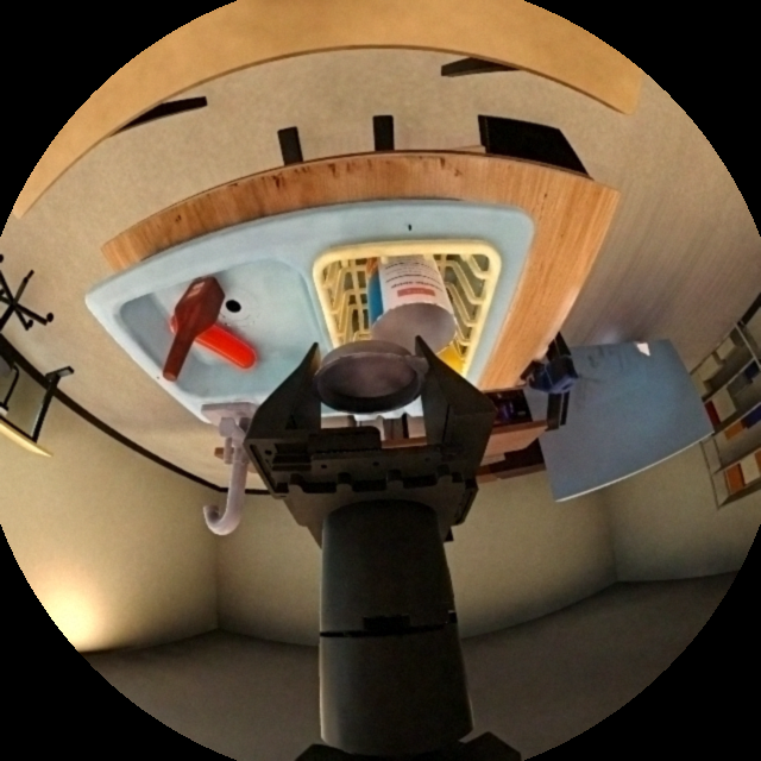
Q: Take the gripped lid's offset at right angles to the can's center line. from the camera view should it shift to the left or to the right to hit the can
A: to the right
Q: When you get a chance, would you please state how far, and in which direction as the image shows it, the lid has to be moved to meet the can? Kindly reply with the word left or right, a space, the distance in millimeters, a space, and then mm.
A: right 32 mm
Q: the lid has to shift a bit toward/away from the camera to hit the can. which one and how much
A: away, 9 mm
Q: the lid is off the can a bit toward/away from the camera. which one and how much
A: toward, 9 mm
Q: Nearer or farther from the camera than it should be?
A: nearer
